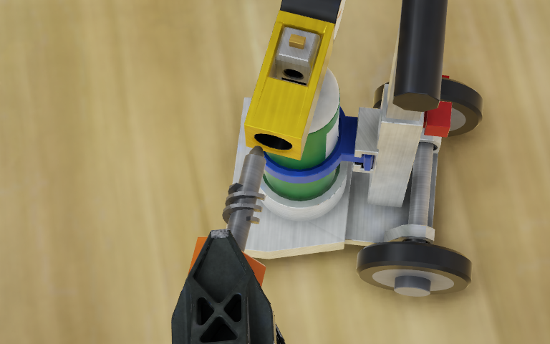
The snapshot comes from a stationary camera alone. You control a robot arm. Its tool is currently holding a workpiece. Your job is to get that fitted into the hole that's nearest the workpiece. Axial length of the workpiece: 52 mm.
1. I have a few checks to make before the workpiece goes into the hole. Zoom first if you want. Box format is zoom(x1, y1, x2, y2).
zoom(160, 90, 310, 240)
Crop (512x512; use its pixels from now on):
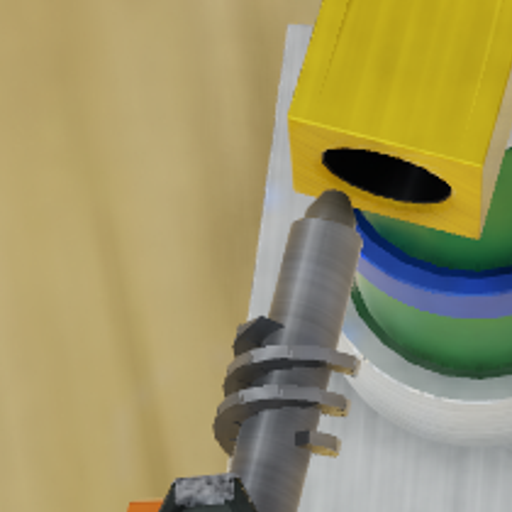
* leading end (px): (336, 193)
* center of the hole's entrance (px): (385, 179)
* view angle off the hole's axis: 71°
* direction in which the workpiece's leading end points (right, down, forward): [0.22, -0.90, 0.37]
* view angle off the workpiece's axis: 67°
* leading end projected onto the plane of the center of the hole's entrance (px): (345, 163)
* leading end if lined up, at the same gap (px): (376, 208)
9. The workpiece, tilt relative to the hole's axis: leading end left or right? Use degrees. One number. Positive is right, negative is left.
-3
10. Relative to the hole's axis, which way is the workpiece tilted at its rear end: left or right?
right
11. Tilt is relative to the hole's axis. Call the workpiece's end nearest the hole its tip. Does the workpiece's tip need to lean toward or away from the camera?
It needs to lean toward the camera.
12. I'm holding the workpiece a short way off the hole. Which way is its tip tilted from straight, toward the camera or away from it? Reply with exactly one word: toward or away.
away
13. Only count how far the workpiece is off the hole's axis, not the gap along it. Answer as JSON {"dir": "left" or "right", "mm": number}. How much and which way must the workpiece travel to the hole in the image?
{"dir": "right", "mm": 4}
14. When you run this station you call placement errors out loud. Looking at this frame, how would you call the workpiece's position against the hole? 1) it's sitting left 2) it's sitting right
1
